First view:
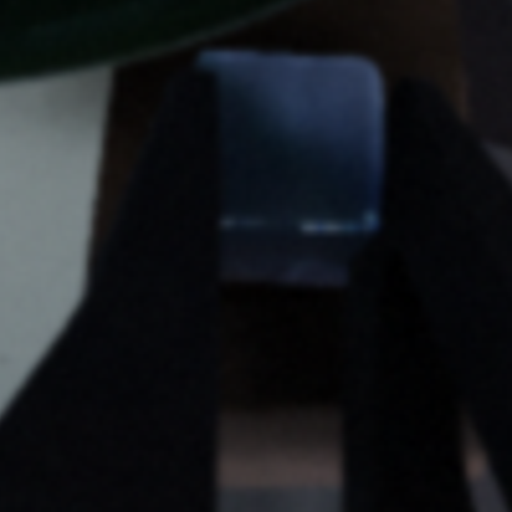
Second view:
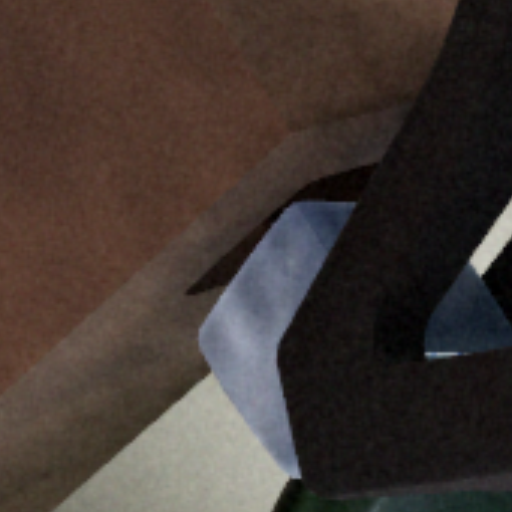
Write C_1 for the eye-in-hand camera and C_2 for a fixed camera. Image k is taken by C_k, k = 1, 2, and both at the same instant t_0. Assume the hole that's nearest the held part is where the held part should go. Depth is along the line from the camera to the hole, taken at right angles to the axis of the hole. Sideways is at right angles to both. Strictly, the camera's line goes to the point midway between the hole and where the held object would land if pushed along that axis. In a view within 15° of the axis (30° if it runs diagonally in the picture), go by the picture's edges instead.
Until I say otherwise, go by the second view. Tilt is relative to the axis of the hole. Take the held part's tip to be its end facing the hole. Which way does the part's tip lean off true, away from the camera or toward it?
Away

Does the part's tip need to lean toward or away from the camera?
It needs to lean toward the camera.

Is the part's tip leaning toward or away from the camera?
It's leaning away from the camera.

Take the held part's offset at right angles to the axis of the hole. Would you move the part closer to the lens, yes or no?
No

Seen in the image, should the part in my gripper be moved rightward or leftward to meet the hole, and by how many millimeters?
Rightward, 1.8 mm

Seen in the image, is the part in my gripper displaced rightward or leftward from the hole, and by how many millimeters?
Leftward, 1.8 mm
